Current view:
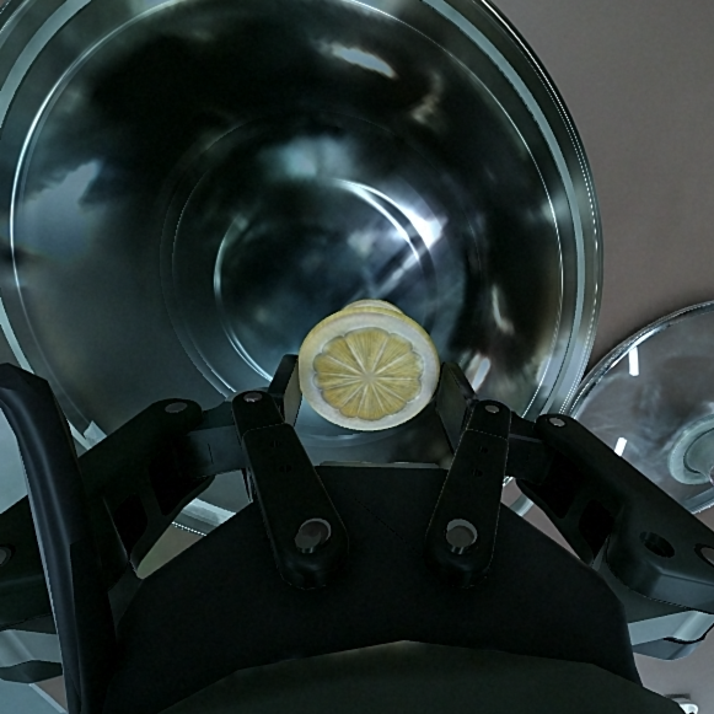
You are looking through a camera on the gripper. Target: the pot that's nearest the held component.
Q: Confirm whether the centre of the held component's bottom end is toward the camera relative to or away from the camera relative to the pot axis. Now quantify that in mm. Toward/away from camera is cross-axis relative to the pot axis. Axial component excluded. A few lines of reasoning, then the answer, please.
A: Leading end at (369, 372), pot at (311, 341)
Gap along the axis ≈ 10.2 mm
Pushed straight in, it lands at (368, 363)
Its miss has a component of 10.5 px away from the camera
Scale that way ≈ 2.09 px/mm
Offset = 10.5 / 2.09 = 5.0 mm
Answer: 5.0 mm away
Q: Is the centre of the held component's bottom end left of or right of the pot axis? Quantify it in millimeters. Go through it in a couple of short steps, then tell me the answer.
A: Leading end at (369, 372), pot at (311, 341)
Gap along the axis ≈ 10.2 mm
Pushed straight in, it lands at (368, 363)
Its miss has a component of 60.2 px right
Scale that way ≈ 2.25 px/mm
Offset = 60.2 / 2.25 = 26.8 mm
Answer: 26.8 mm right
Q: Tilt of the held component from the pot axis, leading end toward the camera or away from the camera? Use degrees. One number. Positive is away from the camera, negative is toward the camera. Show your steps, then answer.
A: If it were straight, the held component would be seen about 23° from end-on
It's seen about 32° from end-on
Its rear end leans 32 - 23 = 9° away from the camera, so its leading end points toward the camera
Answer: -9
